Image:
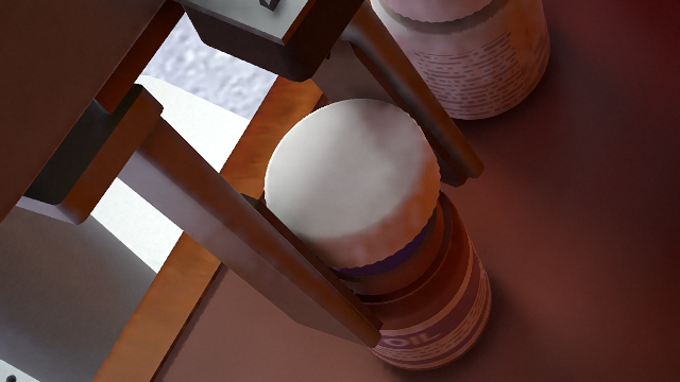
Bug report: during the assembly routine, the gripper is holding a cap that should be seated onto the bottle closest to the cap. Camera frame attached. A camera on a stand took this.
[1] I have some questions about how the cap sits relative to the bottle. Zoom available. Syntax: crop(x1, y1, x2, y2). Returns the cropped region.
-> crop(180, 50, 490, 360)
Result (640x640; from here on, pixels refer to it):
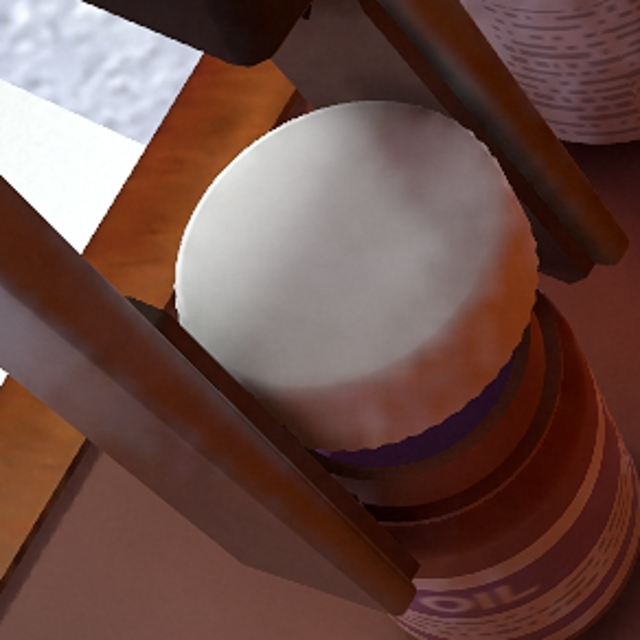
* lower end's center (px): (370, 297)
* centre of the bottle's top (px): (387, 343)
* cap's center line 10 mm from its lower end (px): (338, 246)
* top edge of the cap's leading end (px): (380, 153)
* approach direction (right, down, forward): [0.24, 0.36, 0.90]
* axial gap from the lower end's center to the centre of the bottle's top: 7.0 mm
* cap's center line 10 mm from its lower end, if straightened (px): (348, 262)
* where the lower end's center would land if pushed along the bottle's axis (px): (385, 320)
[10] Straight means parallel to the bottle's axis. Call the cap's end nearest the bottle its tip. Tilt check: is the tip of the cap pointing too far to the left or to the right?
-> right
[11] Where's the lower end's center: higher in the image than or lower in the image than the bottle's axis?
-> higher
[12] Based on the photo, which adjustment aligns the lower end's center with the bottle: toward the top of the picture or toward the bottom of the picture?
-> down
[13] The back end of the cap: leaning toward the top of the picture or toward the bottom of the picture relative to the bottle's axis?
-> up
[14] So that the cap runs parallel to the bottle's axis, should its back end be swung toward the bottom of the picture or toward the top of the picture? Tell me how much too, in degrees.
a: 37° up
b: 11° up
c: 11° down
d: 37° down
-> c
